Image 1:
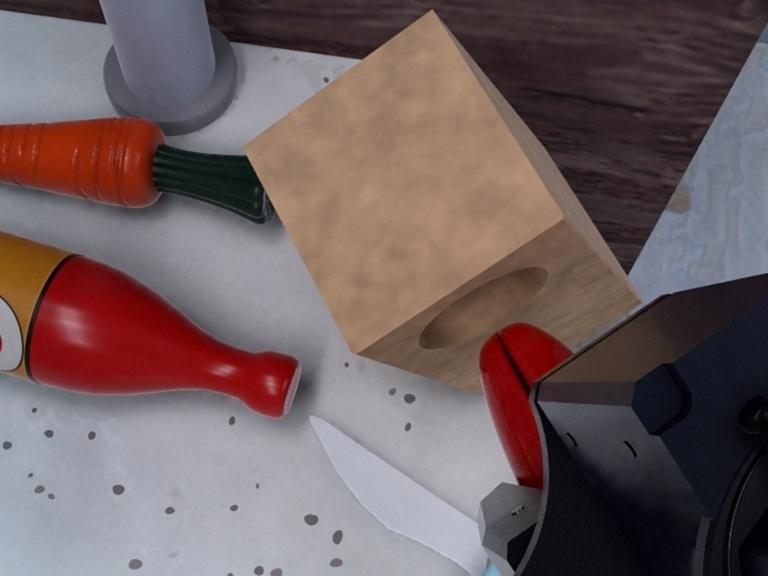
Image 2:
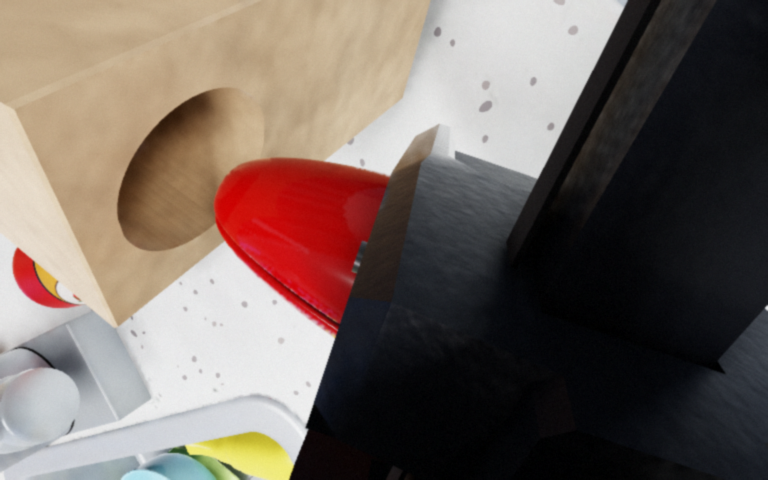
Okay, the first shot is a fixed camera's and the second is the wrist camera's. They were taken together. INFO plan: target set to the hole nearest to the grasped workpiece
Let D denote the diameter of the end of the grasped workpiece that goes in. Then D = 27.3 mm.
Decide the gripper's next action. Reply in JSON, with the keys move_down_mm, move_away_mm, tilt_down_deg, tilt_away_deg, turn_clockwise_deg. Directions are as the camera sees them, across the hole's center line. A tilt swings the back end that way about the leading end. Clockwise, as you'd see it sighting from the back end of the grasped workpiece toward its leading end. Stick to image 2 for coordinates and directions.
{"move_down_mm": 0.2, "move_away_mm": 0.4, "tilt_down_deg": 10, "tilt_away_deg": -5, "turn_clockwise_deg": 0}
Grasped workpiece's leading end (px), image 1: [498, 330]
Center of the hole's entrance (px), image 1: [483, 309]
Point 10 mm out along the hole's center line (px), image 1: [507, 349]
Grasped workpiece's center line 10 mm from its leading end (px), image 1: [524, 371]
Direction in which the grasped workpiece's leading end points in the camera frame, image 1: [-0.53, -0.83, 0.16]
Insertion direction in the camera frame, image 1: [-0.46, -0.82, 0.34]
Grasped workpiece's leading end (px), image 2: [225, 189]
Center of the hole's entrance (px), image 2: [200, 173]
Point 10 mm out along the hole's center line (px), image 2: [246, 206]
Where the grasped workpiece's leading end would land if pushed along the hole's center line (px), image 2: [200, 172]
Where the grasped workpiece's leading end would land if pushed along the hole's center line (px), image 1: [485, 308]
